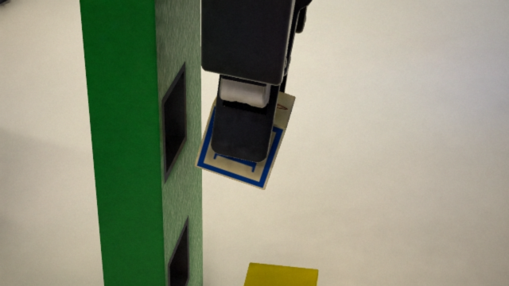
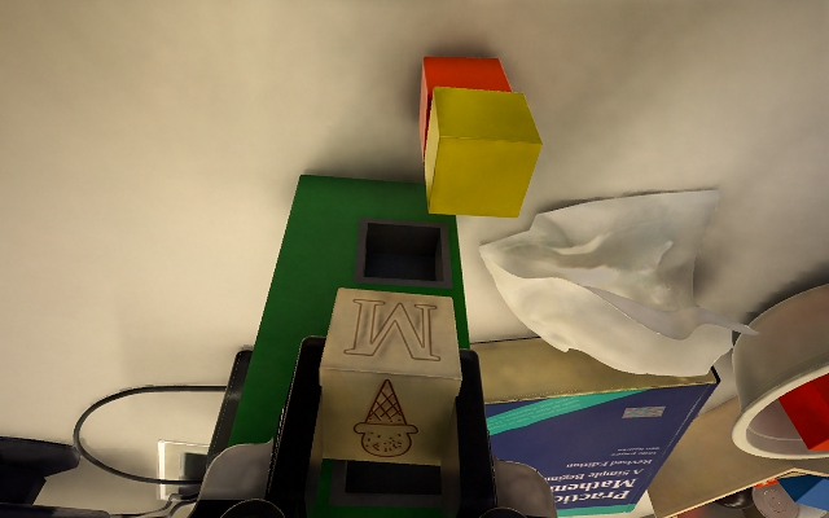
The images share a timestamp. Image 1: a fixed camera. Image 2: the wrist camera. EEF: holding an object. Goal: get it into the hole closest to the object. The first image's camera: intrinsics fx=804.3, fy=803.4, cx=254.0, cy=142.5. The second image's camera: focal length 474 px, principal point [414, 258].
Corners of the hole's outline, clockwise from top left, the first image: [183, 70], [185, 136], [166, 173], [164, 104]
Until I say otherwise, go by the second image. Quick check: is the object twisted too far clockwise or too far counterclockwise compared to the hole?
clockwise
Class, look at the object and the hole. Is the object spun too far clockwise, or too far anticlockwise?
clockwise
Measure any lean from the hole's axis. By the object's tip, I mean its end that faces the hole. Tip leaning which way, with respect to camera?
Toward the camera.
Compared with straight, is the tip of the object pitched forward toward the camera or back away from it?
The tip is pitched forward toward the camera.
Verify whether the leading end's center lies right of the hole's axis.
No
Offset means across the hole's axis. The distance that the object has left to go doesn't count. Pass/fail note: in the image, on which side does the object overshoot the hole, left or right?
Left
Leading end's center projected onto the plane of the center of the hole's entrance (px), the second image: [382, 435]
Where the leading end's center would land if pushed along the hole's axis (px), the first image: [178, 115]
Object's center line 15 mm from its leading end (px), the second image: [389, 372]
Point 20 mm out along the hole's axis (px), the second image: [408, 404]
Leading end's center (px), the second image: [384, 413]
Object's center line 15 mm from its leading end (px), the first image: [246, 131]
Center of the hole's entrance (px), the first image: [175, 121]
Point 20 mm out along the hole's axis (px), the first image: [224, 126]
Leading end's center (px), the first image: [211, 119]
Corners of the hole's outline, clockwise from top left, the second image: [352, 387], [451, 391], [458, 495], [342, 492]
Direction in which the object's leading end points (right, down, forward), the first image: [-0.95, -0.32, 0.01]
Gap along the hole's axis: 13.4 mm
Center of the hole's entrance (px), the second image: [401, 437]
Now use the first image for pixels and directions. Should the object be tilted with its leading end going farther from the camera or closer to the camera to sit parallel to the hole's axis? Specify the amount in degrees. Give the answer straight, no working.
6.4° farther
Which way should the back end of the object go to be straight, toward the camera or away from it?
Toward the camera, by 6.4°.
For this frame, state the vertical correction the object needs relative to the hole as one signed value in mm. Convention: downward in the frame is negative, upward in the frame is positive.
-2.3 mm
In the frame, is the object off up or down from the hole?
up
